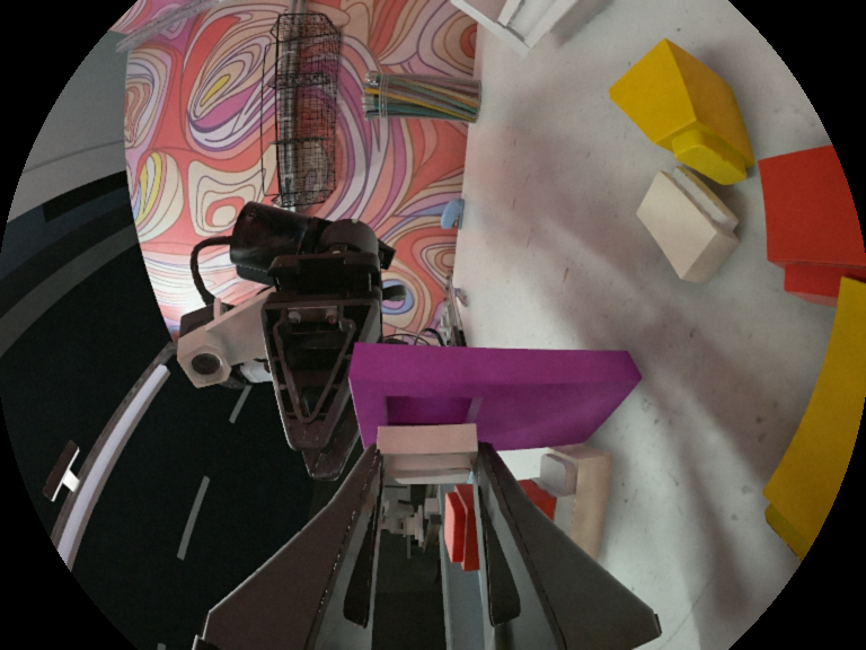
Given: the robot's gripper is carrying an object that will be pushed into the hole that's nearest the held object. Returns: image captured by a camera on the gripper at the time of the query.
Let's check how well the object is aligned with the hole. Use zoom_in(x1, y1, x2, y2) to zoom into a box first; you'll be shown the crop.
zoom_in(340, 310, 550, 520)
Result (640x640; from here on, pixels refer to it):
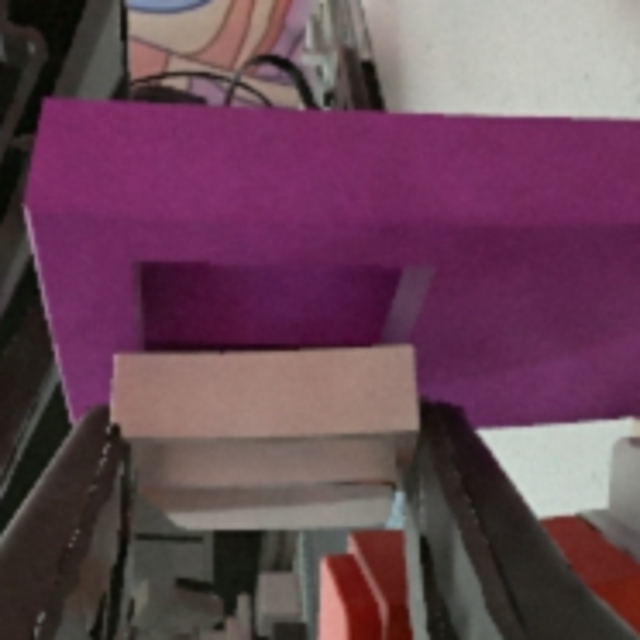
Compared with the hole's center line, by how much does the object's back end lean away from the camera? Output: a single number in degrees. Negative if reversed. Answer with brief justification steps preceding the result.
If it were straight, the object would be seen about 64° from end-on
It's seen about 72° from end-on
Its back end leans 72 - 64 = 8° further from the camera, so its leading end points nearer to the camera
Answer: +8
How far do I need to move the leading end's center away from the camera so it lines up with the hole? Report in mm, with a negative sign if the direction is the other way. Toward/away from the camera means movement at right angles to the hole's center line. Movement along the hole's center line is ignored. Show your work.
Leading end at [273, 395], hole at [273, 340]
Gap along the axis ≈ 6.2 mm
Pushed straight in, it lands at [272, 351]
Its miss has a component of 11.3 px further from the camera
Scale that way ≈ 3.87 px/mm
Offset = 11.3 / 3.87 = 2.9 mm
Answer: -2.9
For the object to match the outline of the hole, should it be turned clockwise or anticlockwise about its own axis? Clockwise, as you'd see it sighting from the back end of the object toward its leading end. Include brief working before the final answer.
Across its leading end, its midline runs from [144, 397] to [406, 389]
Matched to the hole, that would run from [141, 390] to [403, 396]
So it's rolled about 10° anticlockwise
Answer: Clockwise
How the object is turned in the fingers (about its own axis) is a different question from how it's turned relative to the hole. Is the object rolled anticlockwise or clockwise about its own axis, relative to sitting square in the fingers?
Anticlockwise
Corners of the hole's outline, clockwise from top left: [131, 259], [436, 266], [383, 397], [140, 394]
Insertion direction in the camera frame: [-0.03, -0.68, 0.74]
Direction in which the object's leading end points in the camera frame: [-0.01, -0.77, 0.64]
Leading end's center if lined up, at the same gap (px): [274, 385]
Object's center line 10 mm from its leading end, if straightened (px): [276, 472]
